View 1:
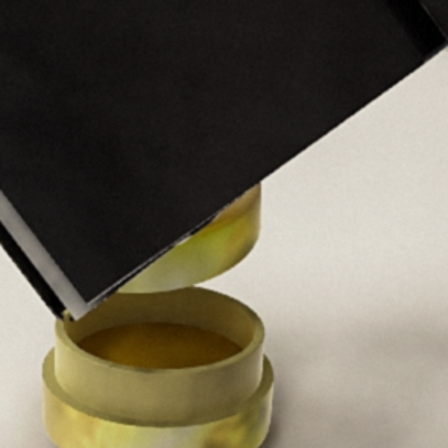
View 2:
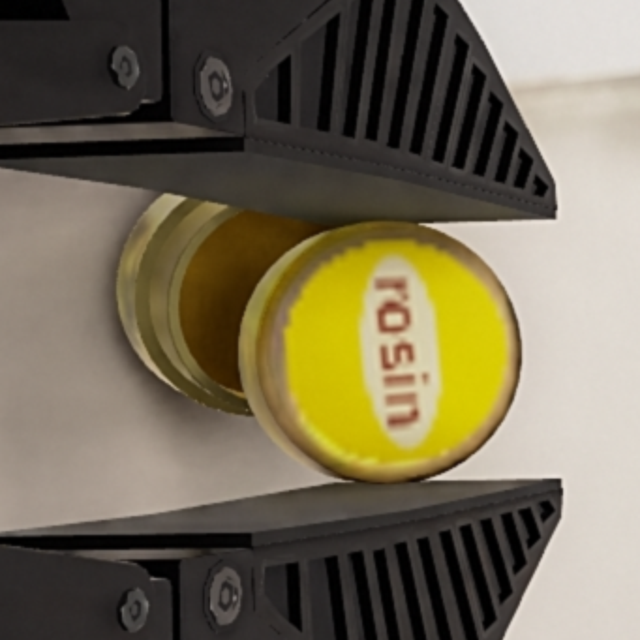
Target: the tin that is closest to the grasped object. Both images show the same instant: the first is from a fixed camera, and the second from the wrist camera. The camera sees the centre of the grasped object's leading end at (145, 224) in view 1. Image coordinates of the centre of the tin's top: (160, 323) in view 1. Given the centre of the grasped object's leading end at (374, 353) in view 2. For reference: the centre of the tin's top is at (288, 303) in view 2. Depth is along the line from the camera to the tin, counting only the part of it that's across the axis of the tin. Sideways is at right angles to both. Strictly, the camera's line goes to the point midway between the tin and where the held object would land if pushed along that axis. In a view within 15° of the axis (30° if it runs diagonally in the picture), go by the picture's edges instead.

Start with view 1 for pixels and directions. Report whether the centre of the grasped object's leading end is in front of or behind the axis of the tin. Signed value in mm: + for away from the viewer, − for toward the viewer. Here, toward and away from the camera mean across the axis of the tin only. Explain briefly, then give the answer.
View 1: leading end at (145, 224), tin at (160, 323)
View 2: leading end at (374, 353), tin at (288, 303)
Let g be the gap along the axis, d the offset away from view 1's camera, and s the offset to the right in view 1
s ≈ -2.4 mm
In view 1 it looks 12.7 mm out along the axis: 0.9 g + 0.43 d = 12.7
In view 2 it looks 10.8 mm out along the axis: 0.38 g + 0.82 d - 0.43 s = 10.8
Solving: g = 10.8 mm, d = 6.9 mm
Answer: 6.9

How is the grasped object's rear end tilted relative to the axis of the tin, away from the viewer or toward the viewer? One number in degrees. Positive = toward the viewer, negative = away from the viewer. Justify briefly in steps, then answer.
If it were straight, the grasped object would be seen about 69° from end-on
It's seen about 58° from end-on
Its rear end leans 69 - 58 = 11° toward the viewer, so its leading end points away from the viewer
Answer: 11

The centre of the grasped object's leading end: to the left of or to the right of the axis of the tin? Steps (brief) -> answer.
Leading end at (145, 224), tin at (160, 323)
Gap along the axis ≈ 10.8 mm
Pushed straight on, it lands at (142, 300)
Its miss has a component of 18.6 px to the left
Scale that way ≈ 7.68 px/mm
Offset = 18.6 / 7.68 = 2.4 mm
Answer: Left

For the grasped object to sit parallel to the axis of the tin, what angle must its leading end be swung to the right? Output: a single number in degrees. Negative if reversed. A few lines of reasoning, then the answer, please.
Leading end at (145, 224)
10 mm back along its center line: (140, 157)
If it were straight, that would be at (147, 150)
The difference has a component of 6.1 px to the left
At about 8.04 px/mm, that's 6.1 / 8.04 = 0.8 mm
Its rear end leans asin(0.8 / 10) = 5° that way, so its leading end points to the right
Answer: -5

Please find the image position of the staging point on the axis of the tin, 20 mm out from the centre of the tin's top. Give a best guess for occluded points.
(166, 174)

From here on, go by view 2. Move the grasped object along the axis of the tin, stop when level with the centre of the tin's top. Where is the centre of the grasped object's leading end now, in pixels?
(338, 336)

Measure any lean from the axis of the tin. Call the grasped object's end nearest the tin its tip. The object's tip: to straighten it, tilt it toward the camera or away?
Toward, by 9°.

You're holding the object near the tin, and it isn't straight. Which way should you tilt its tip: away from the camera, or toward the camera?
toward
